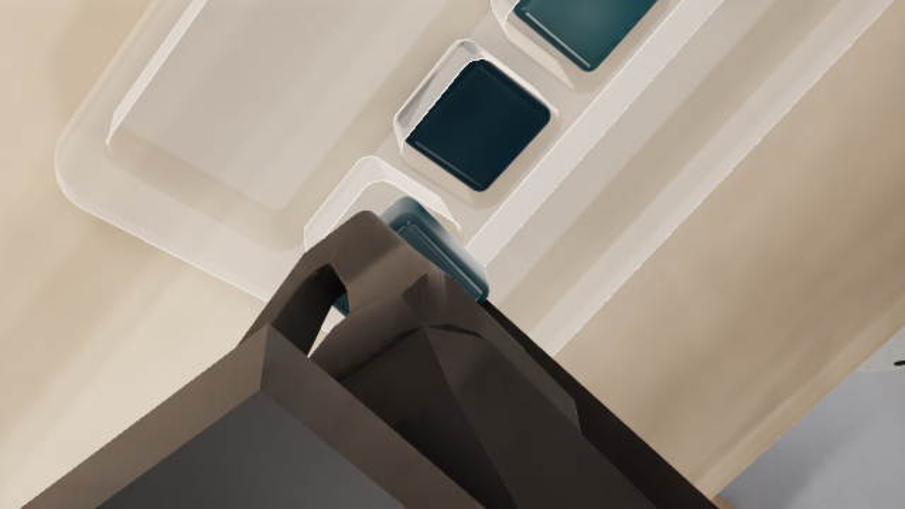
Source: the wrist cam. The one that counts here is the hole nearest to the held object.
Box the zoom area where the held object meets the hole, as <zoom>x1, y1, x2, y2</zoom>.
<zoom>190, 99, 600, 509</zoom>
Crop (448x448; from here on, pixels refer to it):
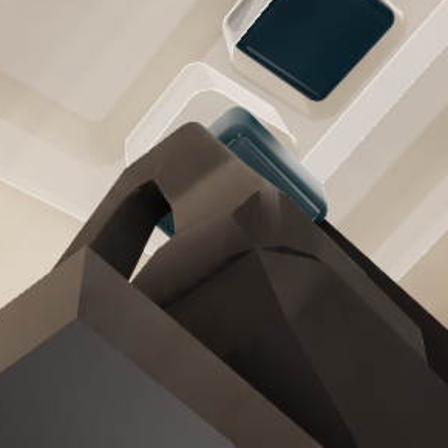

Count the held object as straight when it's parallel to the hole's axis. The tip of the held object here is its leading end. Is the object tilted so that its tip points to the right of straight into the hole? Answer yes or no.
yes

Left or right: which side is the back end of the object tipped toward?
Left

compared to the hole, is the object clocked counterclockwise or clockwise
clockwise

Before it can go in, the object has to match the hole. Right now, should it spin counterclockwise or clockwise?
counterclockwise

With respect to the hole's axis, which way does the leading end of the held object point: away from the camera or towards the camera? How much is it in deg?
Away, 9°

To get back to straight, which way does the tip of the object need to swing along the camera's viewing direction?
Toward the camera

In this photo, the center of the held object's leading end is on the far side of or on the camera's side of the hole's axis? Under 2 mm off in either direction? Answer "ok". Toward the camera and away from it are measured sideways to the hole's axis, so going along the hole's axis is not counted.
Camera's side

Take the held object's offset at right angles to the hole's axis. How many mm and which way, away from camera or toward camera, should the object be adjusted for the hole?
7 mm away from the camera.

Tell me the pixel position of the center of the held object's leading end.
(233, 183)

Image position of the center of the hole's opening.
(214, 166)

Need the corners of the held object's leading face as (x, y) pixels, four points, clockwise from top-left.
(139, 181), (237, 96), (327, 184), (230, 263)

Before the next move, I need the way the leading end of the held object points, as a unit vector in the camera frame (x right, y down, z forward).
[-0.07, -0.45, 0.89]

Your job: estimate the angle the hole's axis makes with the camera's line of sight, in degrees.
34°

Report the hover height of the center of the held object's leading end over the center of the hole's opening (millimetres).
16 mm

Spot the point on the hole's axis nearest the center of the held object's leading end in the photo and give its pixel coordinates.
(233, 222)

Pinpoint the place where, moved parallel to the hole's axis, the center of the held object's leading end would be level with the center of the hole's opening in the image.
(213, 129)
